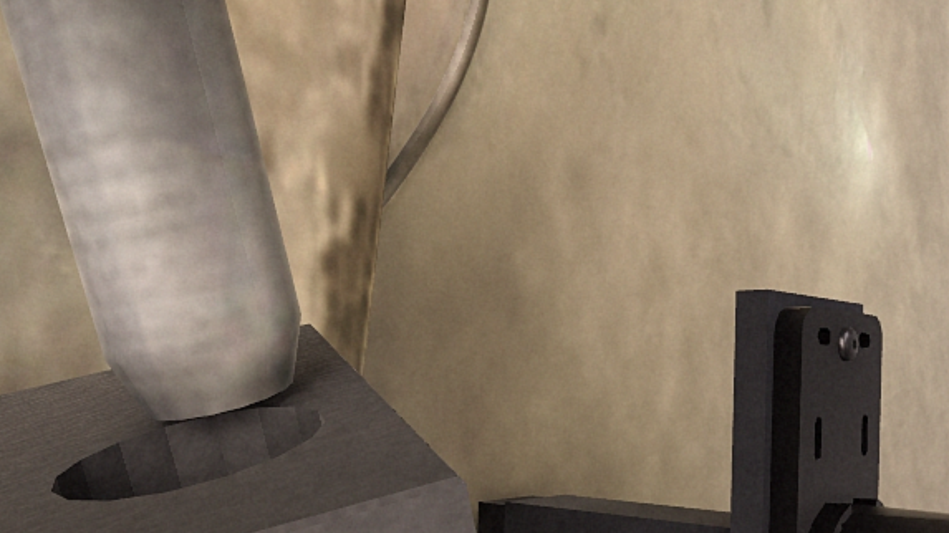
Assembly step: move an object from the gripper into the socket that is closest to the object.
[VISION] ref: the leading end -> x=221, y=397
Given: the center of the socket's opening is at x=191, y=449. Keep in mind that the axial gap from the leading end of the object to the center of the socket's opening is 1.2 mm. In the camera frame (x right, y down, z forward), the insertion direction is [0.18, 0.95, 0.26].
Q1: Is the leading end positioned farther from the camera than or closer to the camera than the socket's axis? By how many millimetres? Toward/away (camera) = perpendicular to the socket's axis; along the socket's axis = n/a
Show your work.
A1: Leading end at x=221, y=397, socket at x=191, y=449
Gap along the axis ≈ 1.2 mm
Pushed straight in, it lands at x=223, y=406
Its miss has a component of 33.1 px farther from the camera
Scale that way ≈ 1.89 px/mm
Offset = 33.1 / 1.89 = 17.5 mm
Answer: Farther, 17.5 mm

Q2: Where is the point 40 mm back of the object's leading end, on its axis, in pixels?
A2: x=133, y=66

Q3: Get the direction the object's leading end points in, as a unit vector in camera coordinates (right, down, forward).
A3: [0.18, 0.95, 0.26]

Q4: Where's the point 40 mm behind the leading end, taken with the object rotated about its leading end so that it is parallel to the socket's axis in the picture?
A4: x=134, y=66

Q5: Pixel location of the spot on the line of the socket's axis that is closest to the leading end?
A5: x=188, y=438
